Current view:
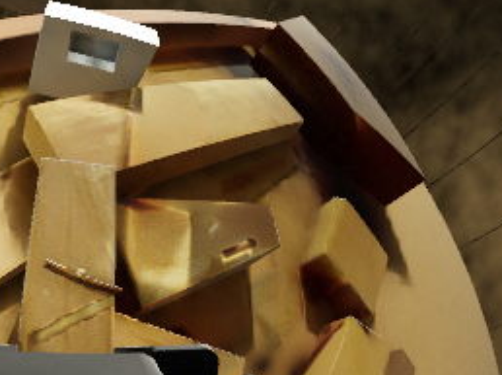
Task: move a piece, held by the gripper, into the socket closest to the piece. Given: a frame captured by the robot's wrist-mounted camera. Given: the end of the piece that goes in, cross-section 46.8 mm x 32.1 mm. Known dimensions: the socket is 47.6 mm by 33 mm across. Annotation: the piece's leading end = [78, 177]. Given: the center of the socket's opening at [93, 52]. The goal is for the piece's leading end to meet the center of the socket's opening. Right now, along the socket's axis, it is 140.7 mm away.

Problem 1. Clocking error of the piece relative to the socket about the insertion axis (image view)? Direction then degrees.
CCW 8.1 deg
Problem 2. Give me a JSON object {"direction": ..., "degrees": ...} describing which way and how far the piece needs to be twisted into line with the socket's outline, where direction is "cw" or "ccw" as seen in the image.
{"direction": "cw", "degrees": 8.1}
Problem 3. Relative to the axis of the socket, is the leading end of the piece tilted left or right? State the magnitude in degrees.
Left, 0.4 deg
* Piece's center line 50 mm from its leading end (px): [71, 250]
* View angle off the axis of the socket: 33.1 deg
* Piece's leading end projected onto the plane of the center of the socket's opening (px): [93, 51]
